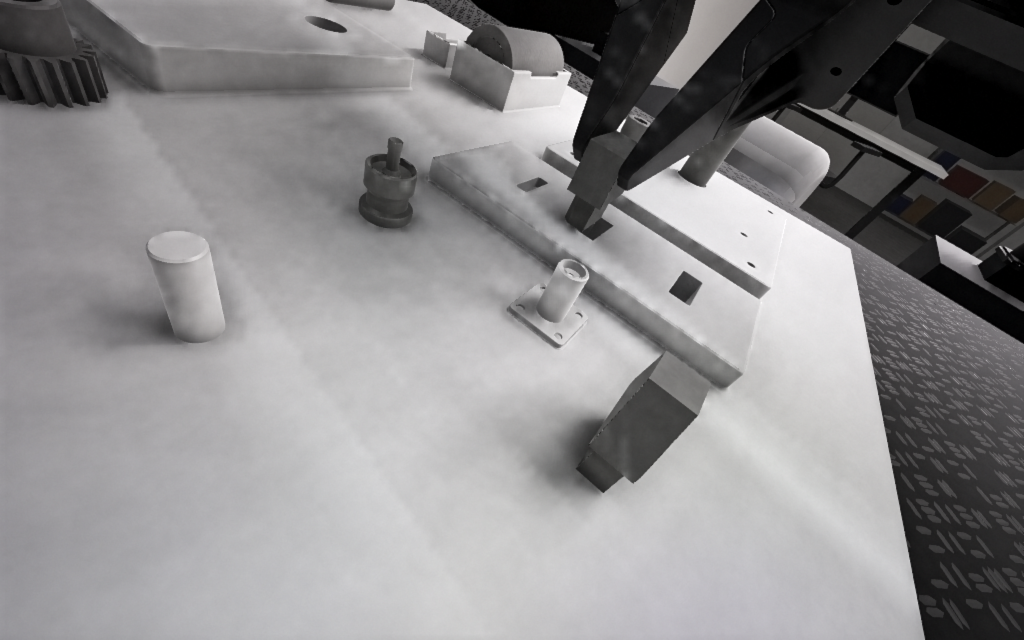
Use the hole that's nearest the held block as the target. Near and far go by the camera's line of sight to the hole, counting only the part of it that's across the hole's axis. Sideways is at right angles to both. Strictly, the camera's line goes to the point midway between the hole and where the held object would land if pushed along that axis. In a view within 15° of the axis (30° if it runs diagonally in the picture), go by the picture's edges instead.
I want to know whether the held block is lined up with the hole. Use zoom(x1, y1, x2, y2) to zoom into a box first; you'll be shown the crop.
zoom(490, 150, 630, 290)
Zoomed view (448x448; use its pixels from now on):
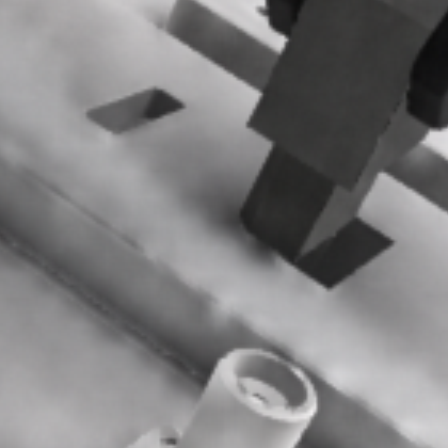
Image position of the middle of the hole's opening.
(326, 239)
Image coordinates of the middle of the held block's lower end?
(294, 218)
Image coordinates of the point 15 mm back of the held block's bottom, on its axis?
(361, 91)
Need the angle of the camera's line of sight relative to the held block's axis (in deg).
65 degrees
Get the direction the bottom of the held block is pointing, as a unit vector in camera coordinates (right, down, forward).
[-0.32, 0.67, 0.67]
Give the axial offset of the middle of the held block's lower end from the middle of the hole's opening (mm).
1.6 mm
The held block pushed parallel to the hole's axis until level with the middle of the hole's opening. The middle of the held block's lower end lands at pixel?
(288, 231)
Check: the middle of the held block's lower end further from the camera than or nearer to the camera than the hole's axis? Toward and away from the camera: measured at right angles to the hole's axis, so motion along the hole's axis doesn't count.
nearer
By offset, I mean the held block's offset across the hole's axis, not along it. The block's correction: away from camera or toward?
Away from the camera.
